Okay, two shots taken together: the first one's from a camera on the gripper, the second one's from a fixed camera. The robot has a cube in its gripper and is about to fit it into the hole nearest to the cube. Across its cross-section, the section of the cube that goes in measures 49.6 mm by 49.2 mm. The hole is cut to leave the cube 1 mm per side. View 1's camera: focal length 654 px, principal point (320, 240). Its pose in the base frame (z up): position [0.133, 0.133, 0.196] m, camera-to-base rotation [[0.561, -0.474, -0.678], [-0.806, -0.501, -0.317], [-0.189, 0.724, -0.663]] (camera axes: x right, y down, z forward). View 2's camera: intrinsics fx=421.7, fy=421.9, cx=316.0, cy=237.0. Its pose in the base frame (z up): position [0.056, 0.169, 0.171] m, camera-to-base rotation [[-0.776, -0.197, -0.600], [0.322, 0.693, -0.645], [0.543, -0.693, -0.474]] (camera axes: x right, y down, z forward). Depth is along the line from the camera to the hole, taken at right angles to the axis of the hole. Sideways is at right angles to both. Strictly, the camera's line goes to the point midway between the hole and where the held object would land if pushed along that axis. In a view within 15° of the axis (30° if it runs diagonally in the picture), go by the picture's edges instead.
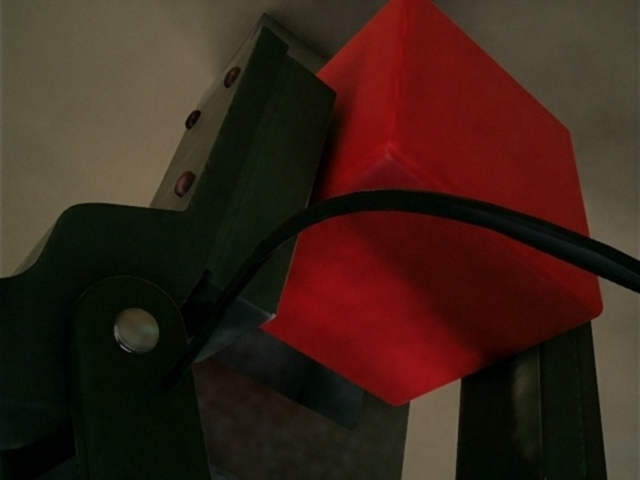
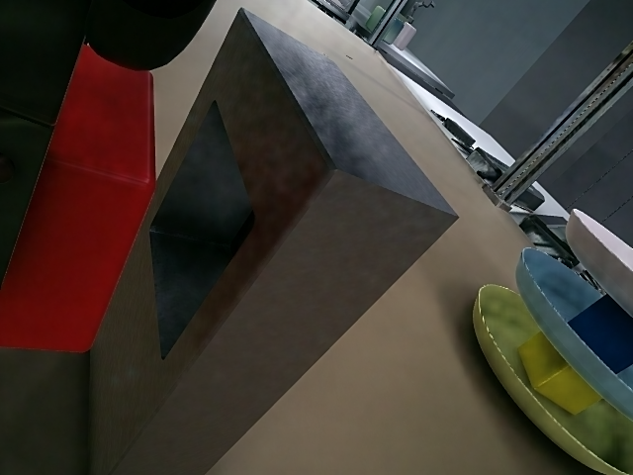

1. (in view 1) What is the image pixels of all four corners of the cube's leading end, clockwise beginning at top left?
(255, 132), (407, 241), (395, 411), (197, 297)

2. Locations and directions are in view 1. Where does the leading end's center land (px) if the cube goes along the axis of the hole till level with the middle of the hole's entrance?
(280, 297)

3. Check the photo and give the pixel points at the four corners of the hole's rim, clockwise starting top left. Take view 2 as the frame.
(214, 97), (257, 221), (161, 363), (149, 227)

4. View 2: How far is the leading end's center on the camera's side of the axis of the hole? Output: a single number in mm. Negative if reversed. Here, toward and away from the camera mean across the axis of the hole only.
3.4

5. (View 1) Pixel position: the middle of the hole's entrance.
(289, 292)

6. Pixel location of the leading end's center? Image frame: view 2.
(124, 206)

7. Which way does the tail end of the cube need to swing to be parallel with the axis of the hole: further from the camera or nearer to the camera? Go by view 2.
Nearer

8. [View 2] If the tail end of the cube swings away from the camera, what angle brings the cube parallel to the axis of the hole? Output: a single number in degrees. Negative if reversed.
-5

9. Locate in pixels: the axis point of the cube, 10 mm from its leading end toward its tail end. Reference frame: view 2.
(77, 195)

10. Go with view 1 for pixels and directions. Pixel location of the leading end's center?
(321, 264)

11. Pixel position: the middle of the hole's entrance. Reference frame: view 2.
(189, 225)

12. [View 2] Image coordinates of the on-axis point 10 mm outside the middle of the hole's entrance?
(151, 216)

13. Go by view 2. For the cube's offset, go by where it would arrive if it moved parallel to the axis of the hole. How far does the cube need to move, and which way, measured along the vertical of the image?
1.0 mm toward the bottom

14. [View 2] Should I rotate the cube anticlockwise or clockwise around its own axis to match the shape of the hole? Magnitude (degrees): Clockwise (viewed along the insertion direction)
2° clockwise

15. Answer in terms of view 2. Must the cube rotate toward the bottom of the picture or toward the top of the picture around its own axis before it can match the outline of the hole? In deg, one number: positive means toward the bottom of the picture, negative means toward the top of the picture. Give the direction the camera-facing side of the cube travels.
2

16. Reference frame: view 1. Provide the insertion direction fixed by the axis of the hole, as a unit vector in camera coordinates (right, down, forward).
[-0.56, 0.47, 0.68]

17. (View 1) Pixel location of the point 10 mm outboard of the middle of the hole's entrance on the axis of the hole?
(312, 274)

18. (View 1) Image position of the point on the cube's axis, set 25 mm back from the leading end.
(401, 207)

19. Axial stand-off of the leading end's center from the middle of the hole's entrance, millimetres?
17.5 mm

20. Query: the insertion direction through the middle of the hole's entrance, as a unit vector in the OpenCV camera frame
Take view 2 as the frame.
[0.78, 0.20, 0.60]

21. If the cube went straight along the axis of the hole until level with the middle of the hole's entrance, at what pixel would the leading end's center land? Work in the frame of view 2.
(194, 222)
